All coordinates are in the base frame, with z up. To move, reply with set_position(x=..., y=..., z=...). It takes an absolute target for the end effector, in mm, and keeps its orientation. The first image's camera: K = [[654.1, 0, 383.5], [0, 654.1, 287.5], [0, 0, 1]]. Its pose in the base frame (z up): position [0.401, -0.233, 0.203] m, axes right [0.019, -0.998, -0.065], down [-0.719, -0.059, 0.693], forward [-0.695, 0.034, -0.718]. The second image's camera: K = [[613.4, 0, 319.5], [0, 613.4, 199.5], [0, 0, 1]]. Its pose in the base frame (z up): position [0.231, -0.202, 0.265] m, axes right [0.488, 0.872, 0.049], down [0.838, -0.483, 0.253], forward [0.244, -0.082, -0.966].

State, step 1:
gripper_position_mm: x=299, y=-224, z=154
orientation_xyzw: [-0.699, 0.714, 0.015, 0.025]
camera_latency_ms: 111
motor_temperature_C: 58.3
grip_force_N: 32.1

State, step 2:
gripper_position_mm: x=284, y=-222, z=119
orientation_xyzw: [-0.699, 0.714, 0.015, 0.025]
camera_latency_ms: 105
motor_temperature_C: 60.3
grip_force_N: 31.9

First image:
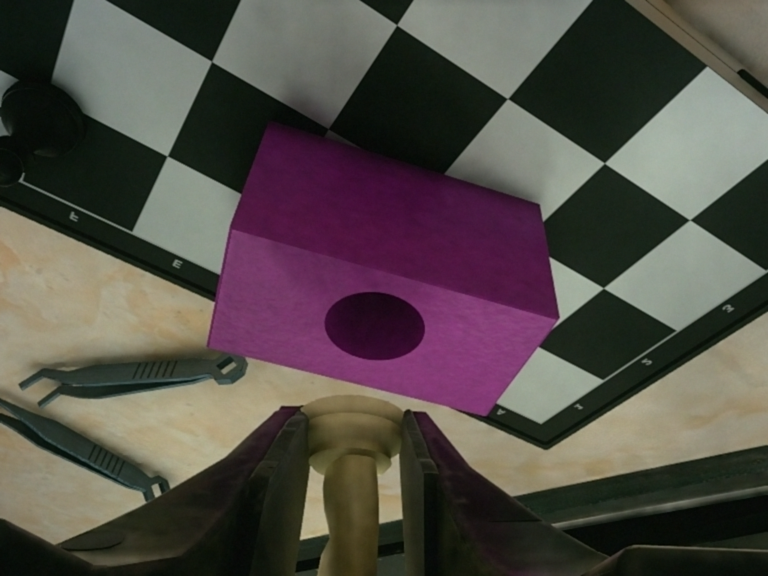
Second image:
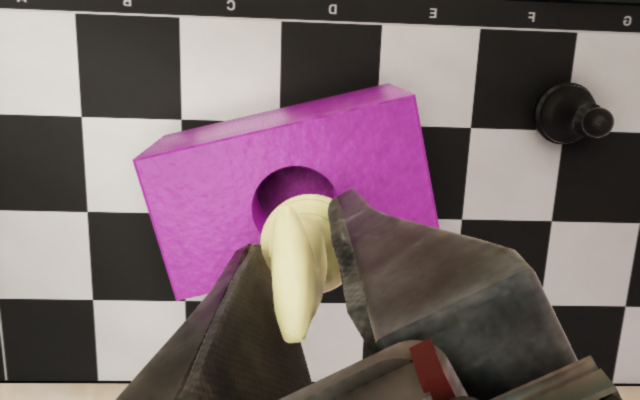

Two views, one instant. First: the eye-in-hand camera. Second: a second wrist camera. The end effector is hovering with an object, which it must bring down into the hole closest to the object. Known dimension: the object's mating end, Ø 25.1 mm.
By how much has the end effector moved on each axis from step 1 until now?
x=-15, y=2, z=-35
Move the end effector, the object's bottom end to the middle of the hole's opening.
set_position(x=282, y=-225, z=89)
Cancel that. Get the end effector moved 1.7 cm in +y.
set_position(x=284, y=-205, z=119)
